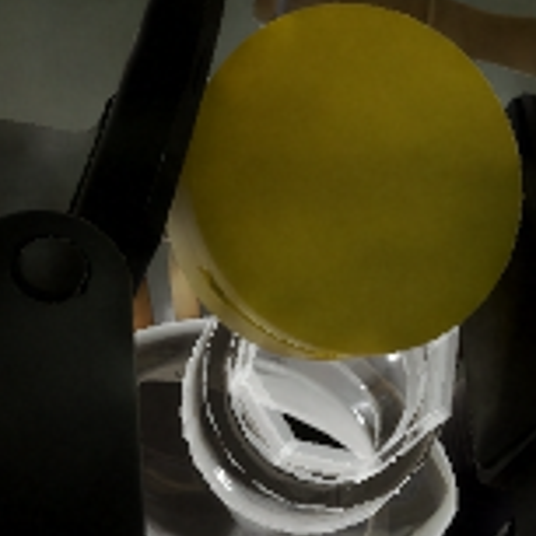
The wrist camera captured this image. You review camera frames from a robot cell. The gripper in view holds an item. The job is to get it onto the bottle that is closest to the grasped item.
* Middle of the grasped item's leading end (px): [320, 195]
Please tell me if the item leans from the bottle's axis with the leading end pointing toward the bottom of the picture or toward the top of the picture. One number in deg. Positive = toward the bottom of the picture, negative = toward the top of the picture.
-11
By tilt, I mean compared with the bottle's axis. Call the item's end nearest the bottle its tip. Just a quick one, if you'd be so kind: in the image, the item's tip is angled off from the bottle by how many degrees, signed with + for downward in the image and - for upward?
-11°
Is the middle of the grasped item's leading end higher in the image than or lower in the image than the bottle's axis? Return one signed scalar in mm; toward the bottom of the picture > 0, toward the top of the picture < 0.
-10.3
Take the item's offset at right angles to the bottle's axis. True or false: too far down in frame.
False
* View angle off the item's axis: 19°
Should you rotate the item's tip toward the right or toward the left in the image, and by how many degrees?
Toward the right, 6°
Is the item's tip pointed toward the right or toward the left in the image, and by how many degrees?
Toward the left, 6°
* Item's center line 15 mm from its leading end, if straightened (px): [350, 141]
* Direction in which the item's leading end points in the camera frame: [-0.33, 0.32, 0.89]
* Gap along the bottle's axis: 24.5 mm
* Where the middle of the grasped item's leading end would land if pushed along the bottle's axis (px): [283, 262]
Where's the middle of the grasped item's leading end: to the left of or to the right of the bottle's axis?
Left
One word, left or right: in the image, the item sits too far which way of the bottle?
left
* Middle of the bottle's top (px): [353, 347]
